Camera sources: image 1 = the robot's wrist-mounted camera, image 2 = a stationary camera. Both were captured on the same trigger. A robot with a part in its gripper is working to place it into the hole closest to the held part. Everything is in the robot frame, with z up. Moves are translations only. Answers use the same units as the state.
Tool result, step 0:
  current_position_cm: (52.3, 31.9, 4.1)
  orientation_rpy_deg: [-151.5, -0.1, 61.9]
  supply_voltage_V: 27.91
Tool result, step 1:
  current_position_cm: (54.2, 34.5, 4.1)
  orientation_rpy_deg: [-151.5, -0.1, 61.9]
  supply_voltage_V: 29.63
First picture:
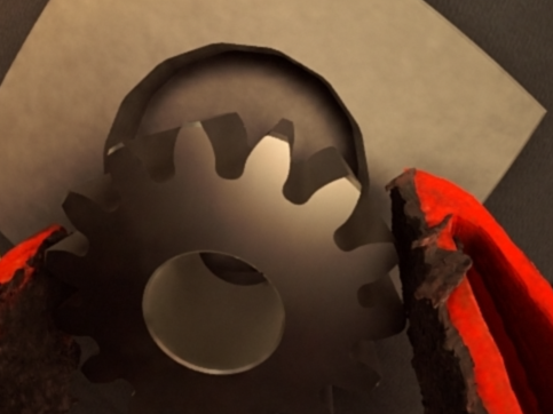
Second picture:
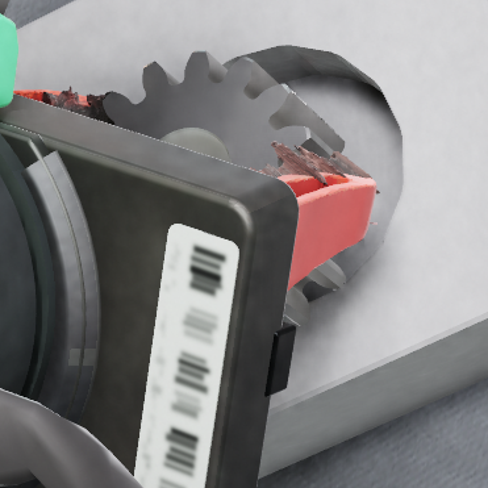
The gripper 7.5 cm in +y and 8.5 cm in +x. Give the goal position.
(62.7, 42.0, 4.1)
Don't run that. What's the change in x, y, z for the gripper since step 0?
(1.9, 2.6, 0.0)
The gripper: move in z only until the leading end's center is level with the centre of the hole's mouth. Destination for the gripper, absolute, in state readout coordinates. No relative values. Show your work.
Now at (54.2, 34.5, 4.1)
Move by (0.0, 0.0, -0.5)
x: 54.2 + 0.0 = 54.2
y: 34.5 + 0.0 = 34.5
z: 4.1 - 0.5 = 3.6
=> (54.2, 34.5, 3.6)
